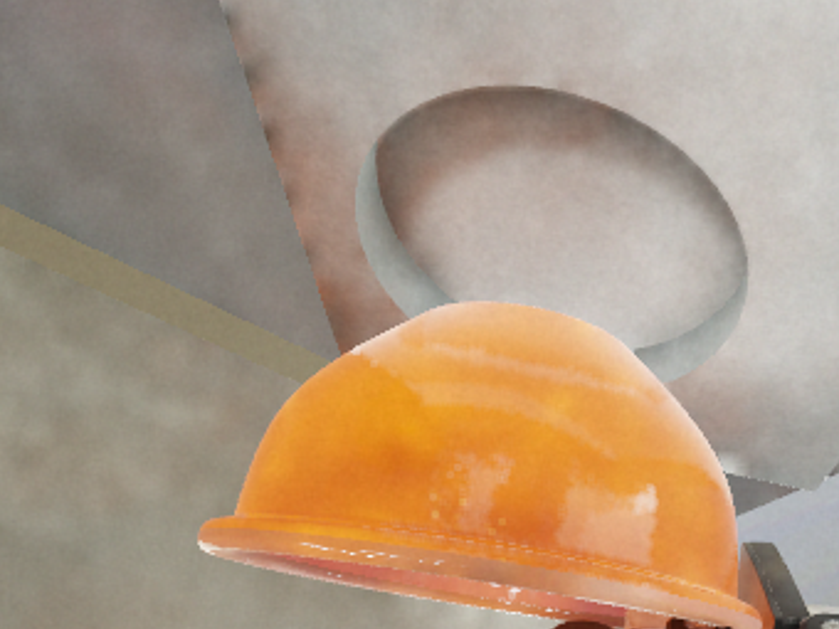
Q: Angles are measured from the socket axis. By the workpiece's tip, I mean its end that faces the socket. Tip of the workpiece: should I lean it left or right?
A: Right.
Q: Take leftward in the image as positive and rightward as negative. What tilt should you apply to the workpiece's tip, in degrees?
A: -7°
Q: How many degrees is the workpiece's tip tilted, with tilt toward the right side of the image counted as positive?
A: -7°
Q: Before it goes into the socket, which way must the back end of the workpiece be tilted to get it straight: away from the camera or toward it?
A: The back end must be tilted 15° toward the camera.
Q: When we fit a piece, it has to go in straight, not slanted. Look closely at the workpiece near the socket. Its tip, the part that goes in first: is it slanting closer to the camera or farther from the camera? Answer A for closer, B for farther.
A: A
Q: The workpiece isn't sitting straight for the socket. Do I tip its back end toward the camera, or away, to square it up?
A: Toward
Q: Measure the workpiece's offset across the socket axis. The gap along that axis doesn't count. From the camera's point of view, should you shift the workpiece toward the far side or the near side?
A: The near side
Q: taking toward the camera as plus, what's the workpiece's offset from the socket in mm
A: -10.9 mm
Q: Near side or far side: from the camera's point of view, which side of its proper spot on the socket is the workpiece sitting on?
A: Far side
